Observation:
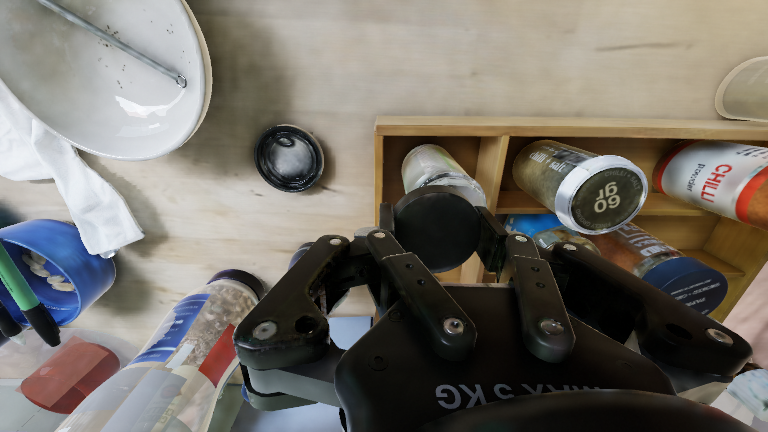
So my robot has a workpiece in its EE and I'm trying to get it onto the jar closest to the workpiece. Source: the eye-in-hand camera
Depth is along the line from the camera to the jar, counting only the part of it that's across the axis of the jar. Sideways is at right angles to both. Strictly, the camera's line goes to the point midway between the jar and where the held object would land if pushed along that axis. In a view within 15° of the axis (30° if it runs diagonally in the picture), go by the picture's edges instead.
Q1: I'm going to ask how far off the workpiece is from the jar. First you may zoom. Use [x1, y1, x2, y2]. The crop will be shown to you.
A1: [300, 130, 520, 350]
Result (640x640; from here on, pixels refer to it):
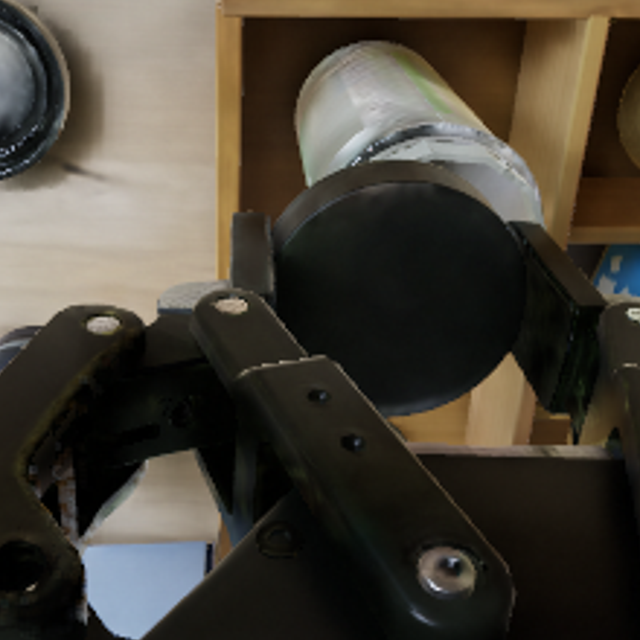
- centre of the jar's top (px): [439, 254]
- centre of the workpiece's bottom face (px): [384, 279]
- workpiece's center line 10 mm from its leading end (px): [393, 303]
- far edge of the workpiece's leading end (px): [427, 375]
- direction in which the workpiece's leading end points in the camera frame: [-0.03, -0.41, 0.91]
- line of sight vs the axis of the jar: 29°
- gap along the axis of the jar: 6.0 mm
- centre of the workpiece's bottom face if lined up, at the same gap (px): [446, 267]
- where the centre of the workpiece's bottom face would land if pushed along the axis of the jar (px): [379, 265]
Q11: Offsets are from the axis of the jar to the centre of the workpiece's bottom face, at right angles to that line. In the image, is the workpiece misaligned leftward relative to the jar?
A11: Yes
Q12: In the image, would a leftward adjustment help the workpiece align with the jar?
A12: No
